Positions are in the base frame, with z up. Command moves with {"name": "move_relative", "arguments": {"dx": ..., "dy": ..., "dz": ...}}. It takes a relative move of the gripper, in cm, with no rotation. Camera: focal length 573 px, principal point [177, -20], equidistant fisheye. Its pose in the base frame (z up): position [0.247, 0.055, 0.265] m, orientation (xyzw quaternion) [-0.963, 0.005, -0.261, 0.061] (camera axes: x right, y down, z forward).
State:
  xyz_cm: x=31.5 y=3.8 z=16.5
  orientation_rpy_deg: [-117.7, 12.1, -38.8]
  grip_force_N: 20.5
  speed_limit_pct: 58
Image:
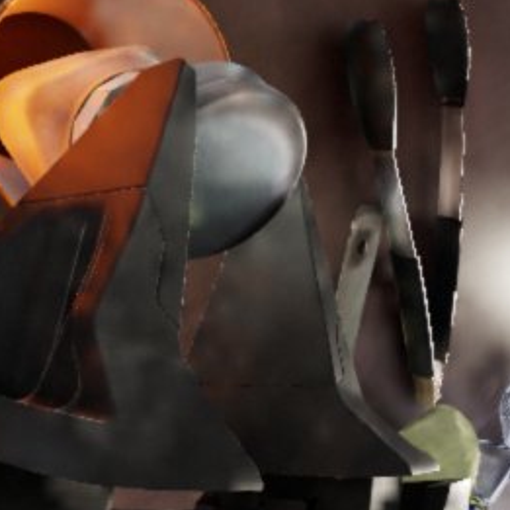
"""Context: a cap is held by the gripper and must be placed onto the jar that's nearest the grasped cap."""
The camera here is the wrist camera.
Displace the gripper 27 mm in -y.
{"name": "move_relative", "arguments": {"dx": 0.0, "dy": -2.7, "dz": 0.0}}

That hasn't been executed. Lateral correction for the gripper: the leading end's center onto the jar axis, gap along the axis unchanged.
{"name": "move_relative", "arguments": {"dx": -0.4, "dy": -0.1, "dz": 0.0}}

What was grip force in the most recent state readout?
20.5 N
